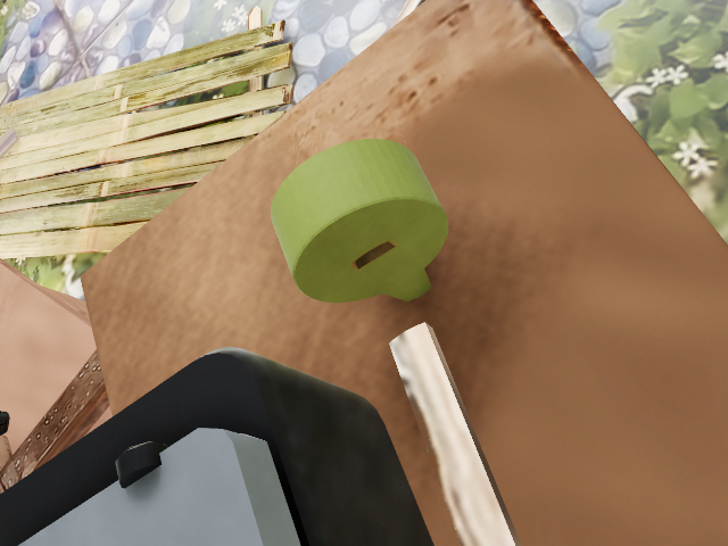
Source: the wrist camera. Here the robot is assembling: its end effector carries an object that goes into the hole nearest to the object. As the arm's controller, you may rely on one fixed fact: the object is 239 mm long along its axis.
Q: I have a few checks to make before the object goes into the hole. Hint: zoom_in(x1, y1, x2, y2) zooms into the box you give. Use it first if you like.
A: zoom_in(240, 200, 560, 520)
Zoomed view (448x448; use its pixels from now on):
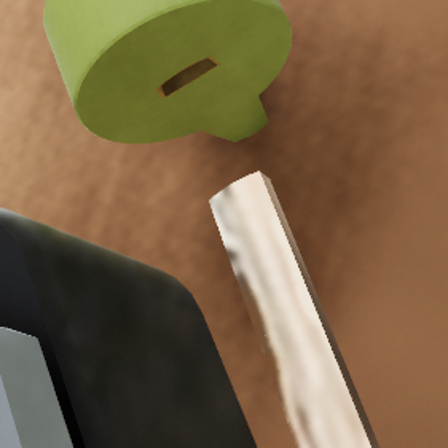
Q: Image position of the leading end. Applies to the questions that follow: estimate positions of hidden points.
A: [237, 189]
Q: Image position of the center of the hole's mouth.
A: [186, 76]
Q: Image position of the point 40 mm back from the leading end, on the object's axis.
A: [301, 357]
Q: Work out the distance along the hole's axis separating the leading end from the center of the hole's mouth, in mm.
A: 30 mm
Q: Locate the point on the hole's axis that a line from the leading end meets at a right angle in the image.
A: [236, 189]
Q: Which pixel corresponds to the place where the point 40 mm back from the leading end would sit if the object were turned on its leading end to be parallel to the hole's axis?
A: [316, 367]
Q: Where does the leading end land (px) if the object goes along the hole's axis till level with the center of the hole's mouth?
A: [186, 75]
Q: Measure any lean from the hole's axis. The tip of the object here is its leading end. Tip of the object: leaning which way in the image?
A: Right
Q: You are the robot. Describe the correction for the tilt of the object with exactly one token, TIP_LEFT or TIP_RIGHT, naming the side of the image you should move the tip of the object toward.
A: TIP_LEFT
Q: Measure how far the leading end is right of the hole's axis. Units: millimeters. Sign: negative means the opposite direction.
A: 0
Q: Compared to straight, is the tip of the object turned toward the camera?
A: No
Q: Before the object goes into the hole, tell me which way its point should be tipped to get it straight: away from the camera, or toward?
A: Toward
